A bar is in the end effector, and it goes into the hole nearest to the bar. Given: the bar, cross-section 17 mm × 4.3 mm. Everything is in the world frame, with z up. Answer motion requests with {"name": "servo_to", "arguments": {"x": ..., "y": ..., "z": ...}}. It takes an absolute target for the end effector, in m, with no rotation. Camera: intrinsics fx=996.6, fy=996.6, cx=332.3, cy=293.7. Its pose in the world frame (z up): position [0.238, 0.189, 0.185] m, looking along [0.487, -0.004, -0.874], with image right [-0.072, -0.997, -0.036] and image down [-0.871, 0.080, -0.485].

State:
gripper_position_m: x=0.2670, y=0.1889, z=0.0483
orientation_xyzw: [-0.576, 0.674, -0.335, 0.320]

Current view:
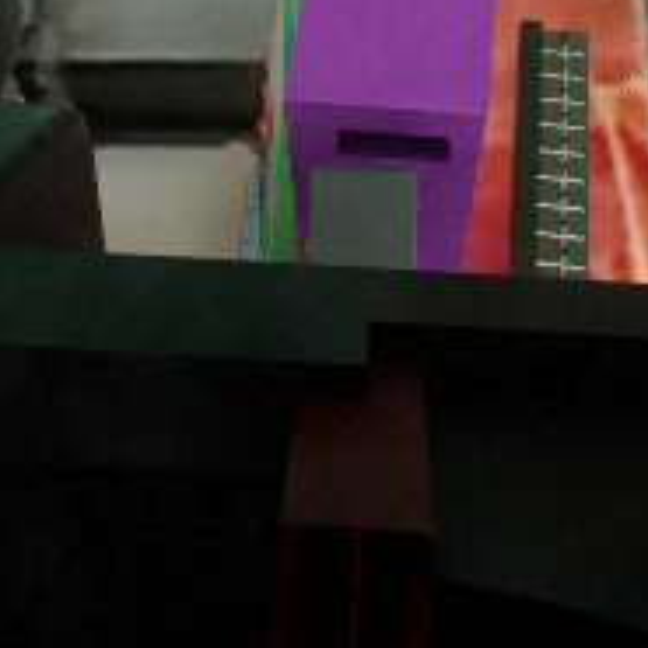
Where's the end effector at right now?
x=0.2670, y=0.1889, z=0.0483
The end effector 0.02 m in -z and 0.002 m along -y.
{"name": "servo_to", "arguments": {"x": 0.2670, "y": 0.1869, "z": 0.0283}}
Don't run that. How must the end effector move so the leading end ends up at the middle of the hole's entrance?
{"name": "servo_to", "arguments": {"x": 0.2735, "y": 0.1837, "z": 0.0441}}
